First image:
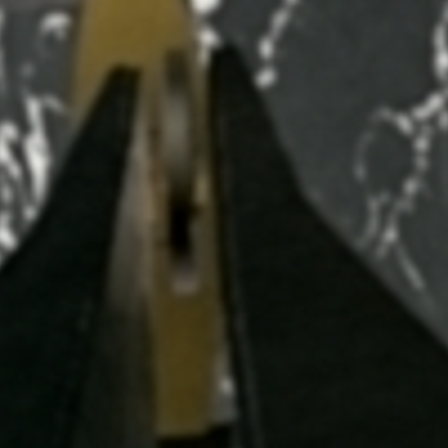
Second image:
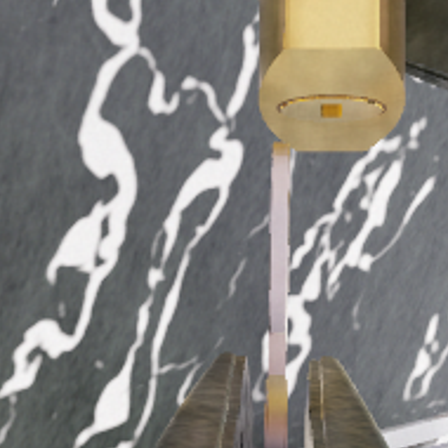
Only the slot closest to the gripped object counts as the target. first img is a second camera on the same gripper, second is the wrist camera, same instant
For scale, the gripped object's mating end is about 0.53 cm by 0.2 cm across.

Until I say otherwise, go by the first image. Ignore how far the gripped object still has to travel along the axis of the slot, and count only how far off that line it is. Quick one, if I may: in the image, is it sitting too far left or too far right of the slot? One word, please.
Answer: right

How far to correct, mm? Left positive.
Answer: 5 mm

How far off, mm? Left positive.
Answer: -5 mm
